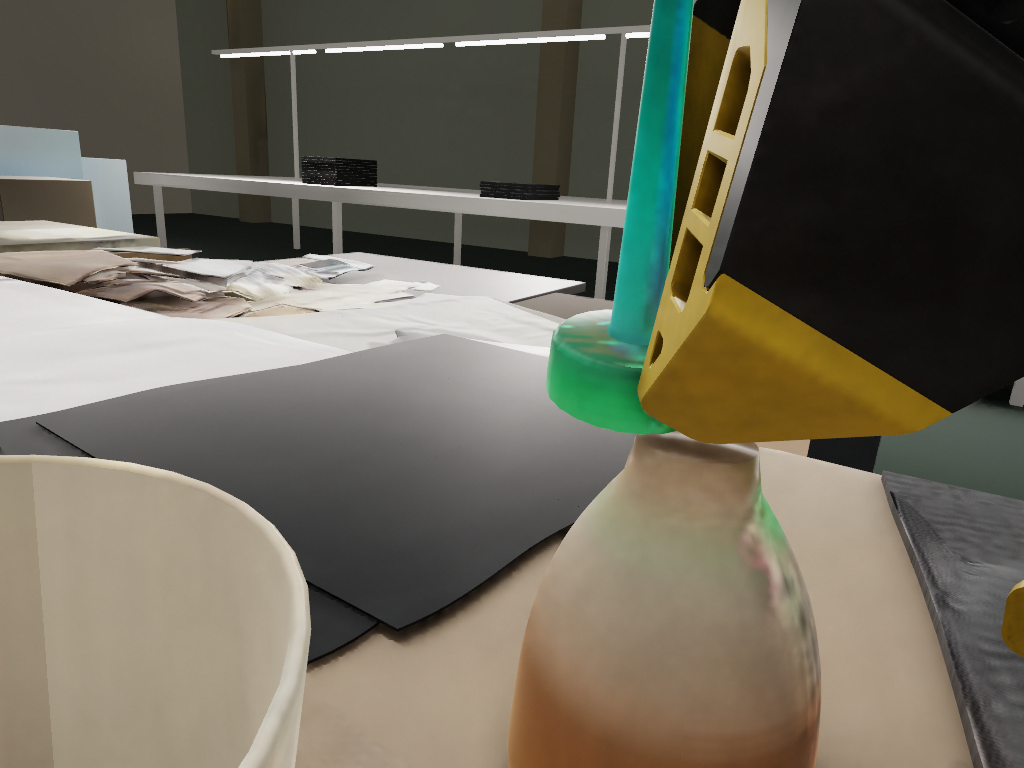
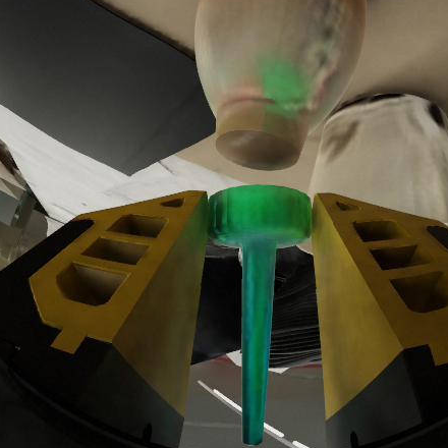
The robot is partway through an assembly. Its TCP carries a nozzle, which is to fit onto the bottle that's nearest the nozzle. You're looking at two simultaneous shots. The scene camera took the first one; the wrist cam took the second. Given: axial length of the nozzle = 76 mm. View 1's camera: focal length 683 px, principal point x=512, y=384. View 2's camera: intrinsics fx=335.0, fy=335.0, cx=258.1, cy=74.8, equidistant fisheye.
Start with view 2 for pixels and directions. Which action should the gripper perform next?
Swing the nozzle's tail end 10 degrees left, pivoting on its leading end. Move the nozzle 3 mm left and 15 mm towards the camera. Then push it straight on.
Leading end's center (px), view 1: x=626, y=395
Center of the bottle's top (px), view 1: x=696, y=440
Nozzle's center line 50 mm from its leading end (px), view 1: x=667, y=122
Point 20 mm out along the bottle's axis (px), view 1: x=710, y=344
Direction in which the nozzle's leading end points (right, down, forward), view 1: [-0.06, 0.89, 0.45]
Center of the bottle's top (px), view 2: x=256, y=152
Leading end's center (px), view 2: x=259, y=202
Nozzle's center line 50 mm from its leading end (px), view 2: x=259, y=365
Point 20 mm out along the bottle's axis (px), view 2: x=243, y=219
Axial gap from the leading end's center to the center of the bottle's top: 9 mm
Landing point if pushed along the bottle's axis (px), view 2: x=264, y=175
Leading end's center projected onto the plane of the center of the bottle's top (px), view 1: x=622, y=440

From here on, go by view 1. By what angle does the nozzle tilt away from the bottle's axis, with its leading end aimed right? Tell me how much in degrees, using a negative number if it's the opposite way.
-2

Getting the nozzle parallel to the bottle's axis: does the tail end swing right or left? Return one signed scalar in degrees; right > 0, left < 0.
-2

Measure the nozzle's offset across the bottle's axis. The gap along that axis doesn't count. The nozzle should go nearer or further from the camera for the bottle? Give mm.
Further, 6 mm.

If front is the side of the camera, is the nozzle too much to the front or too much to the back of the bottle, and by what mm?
Too much to the front, 6 mm.
